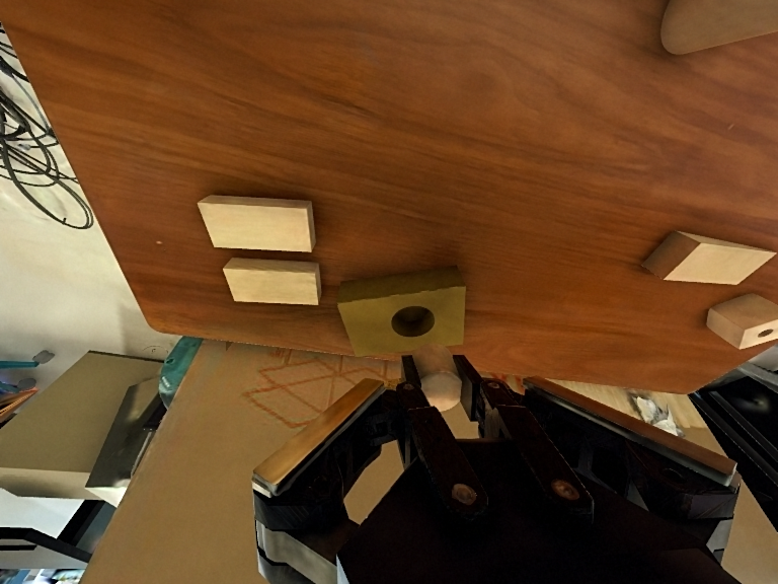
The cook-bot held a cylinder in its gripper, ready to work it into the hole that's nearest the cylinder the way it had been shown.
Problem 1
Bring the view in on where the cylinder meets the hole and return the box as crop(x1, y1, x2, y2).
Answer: crop(360, 280, 520, 440)
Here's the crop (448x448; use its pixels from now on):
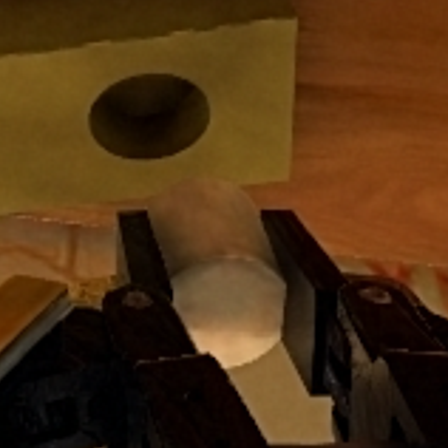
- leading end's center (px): [198, 227]
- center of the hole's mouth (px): [149, 119]
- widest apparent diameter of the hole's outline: 123 px
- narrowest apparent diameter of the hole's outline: 86 px
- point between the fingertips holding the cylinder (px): [202, 249]
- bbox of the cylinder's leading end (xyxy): [138, 175, 258, 275]
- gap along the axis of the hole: 27.5 mm
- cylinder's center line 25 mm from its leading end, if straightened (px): [216, 324]
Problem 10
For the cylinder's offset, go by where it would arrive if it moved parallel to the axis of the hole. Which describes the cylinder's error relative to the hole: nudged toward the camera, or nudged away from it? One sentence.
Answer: It's nudged away from the camera.
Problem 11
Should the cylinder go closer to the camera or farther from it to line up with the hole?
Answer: Closer
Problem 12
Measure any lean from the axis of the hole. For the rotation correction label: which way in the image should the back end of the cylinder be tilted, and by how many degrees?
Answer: Left, 3°
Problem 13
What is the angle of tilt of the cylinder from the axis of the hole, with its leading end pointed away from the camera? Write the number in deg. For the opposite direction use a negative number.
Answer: +17
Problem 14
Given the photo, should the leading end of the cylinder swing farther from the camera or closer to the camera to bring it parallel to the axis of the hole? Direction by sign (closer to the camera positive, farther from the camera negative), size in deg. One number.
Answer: +17
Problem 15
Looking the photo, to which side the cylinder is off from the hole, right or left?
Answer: Right
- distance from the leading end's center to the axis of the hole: 13.4 mm
